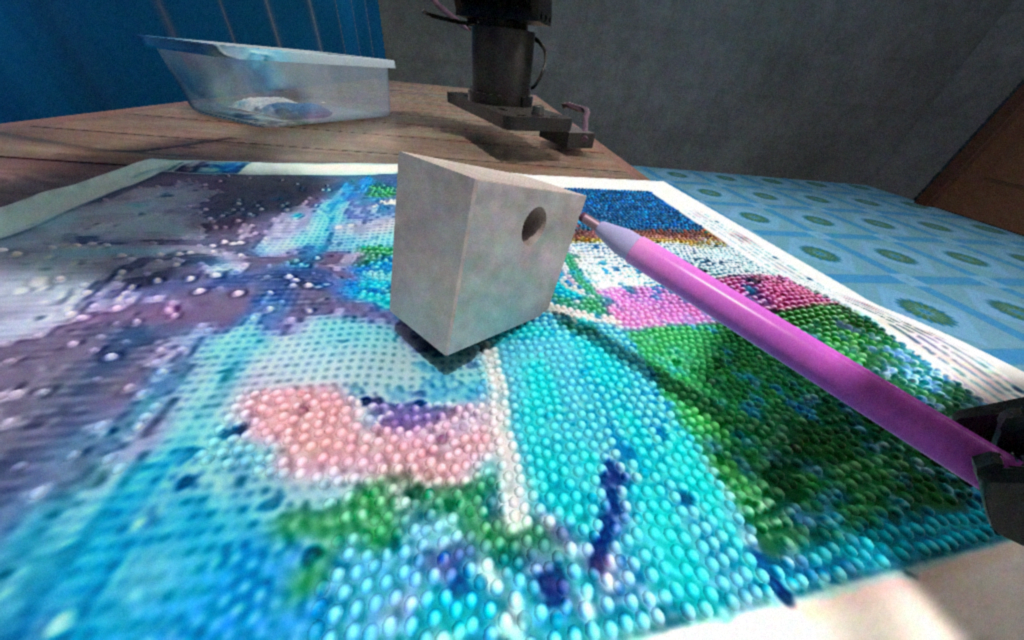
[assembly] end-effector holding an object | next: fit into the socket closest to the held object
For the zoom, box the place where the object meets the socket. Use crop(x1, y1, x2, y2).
crop(480, 100, 710, 330)
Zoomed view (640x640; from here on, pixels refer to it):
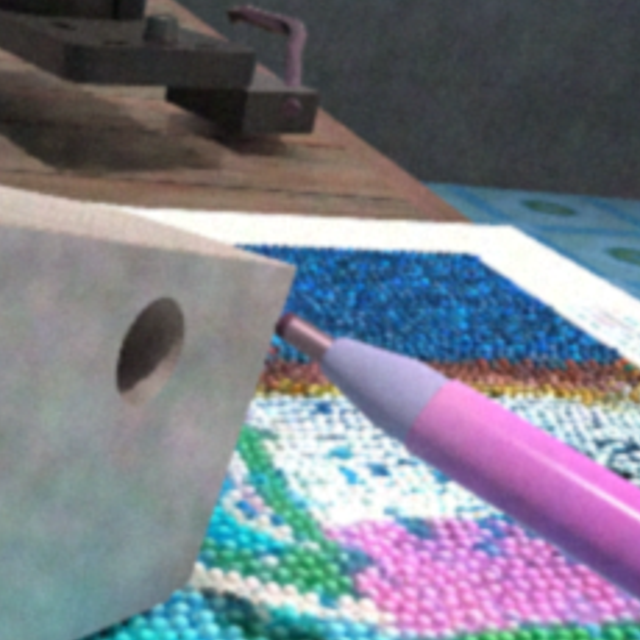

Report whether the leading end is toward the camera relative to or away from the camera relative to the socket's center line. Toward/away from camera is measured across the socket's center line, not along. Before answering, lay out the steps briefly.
Leading end at (281, 322), socket at (151, 353)
Gap along the axis ≈ 7.1 mm
Pushed straight in, it lands at (220, 300)
Its miss has a component of 45.1 px away from the camera
Scale that way ≈ 5.26 px/mm
Offset = 45.1 / 5.26 = 8.6 mm
So: Away

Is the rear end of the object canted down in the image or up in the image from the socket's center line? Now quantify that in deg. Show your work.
Leading end at (281, 322)
30 mm back along its center line: (568, 501)
If it were straight, that would be at (608, 441)
The difference has a component of 70.1 px down in the image
At about 13.36 px/mm, that's 70.1 / 13.36 = 5.2 mm
Its rear end leans asin(5.2 / 30) = 10° that way, so its leading end points up in the image
So: Down, 10 deg

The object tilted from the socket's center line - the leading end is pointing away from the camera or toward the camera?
Toward
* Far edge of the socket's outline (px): (177, 361)
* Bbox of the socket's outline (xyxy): [116, 297, 184, 406]
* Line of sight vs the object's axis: 69 deg
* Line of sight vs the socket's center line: 58 deg
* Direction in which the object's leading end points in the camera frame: [-0.72, -0.61, 0.34]
